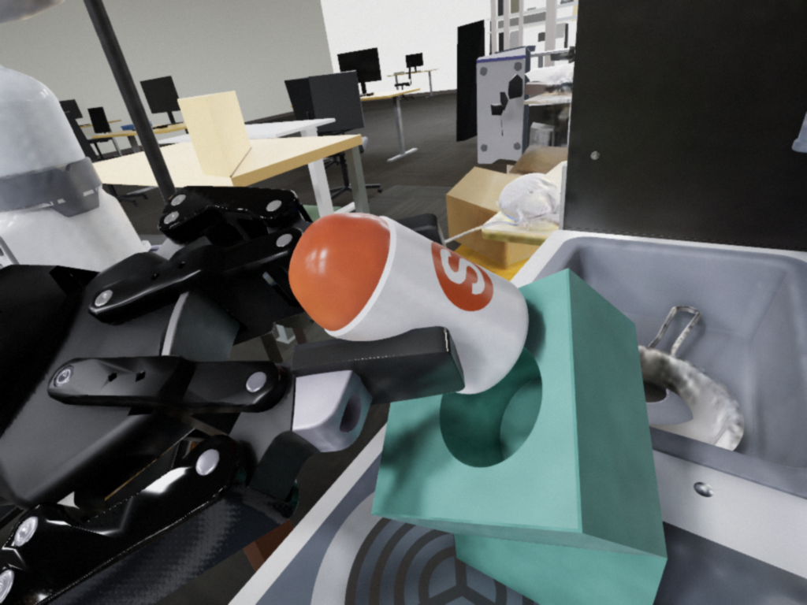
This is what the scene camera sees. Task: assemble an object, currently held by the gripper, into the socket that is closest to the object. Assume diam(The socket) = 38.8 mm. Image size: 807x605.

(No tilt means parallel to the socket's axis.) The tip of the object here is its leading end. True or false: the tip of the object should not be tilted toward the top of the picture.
True
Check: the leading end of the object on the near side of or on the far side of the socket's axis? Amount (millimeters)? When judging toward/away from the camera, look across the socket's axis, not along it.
3.8 mm to the far side
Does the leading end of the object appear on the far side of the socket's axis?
yes
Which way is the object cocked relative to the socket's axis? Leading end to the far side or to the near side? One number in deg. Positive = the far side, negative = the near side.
1
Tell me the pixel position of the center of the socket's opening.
[485, 399]
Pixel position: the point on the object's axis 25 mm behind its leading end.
[417, 305]
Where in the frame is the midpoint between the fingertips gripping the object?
[452, 298]
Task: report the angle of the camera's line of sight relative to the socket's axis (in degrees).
45
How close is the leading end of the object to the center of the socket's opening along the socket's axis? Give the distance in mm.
9.5 mm
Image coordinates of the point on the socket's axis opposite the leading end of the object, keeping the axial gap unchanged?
[463, 388]
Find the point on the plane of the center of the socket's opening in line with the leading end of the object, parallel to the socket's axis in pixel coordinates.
[502, 348]
